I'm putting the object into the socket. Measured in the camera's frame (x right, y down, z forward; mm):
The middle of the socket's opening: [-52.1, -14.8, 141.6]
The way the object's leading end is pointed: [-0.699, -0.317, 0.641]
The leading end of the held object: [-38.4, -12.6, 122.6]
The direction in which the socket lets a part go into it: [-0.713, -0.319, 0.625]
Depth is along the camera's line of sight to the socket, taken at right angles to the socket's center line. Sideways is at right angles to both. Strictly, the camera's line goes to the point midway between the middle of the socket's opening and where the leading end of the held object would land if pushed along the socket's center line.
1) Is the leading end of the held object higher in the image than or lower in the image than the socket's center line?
Higher
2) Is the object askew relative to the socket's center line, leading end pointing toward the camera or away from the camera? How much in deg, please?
Away, 1.2°
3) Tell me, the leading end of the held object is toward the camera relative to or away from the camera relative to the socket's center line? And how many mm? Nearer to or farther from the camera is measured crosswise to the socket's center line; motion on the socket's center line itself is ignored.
Toward, 6.7 mm
